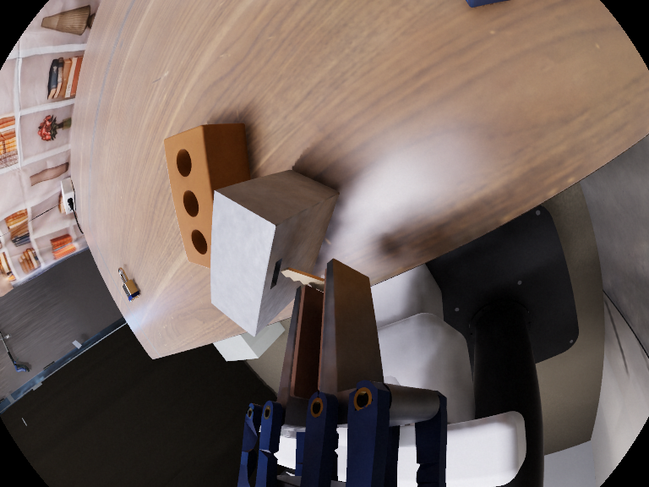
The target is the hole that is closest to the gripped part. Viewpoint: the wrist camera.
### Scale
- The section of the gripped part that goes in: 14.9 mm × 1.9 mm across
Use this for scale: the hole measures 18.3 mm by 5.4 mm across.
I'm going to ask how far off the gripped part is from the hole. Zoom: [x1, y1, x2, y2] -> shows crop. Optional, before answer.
[240, 230, 340, 330]
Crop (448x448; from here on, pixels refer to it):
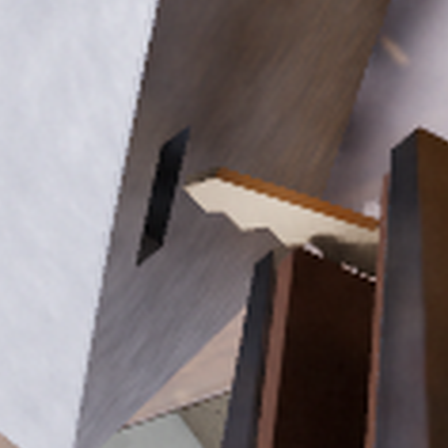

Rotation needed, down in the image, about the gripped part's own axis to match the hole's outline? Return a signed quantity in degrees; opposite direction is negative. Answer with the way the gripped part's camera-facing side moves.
-8

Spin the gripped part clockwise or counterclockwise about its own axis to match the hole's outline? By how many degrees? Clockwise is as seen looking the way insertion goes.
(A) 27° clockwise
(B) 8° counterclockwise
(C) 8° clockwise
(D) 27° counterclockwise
C

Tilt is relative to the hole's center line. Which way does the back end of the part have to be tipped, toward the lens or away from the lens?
Toward the lens

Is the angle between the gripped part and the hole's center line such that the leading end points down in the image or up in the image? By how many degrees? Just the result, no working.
13° down

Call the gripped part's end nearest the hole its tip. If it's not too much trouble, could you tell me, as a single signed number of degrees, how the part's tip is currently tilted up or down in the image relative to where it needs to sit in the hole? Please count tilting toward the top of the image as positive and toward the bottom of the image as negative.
-13°
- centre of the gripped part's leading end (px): (185, 180)
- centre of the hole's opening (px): (162, 199)
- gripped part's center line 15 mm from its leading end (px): (316, 226)
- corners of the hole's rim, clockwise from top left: (161, 145), (191, 123), (162, 246), (134, 269)
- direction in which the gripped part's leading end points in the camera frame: [-0.94, -0.33, -0.09]
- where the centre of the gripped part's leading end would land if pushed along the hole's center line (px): (176, 174)
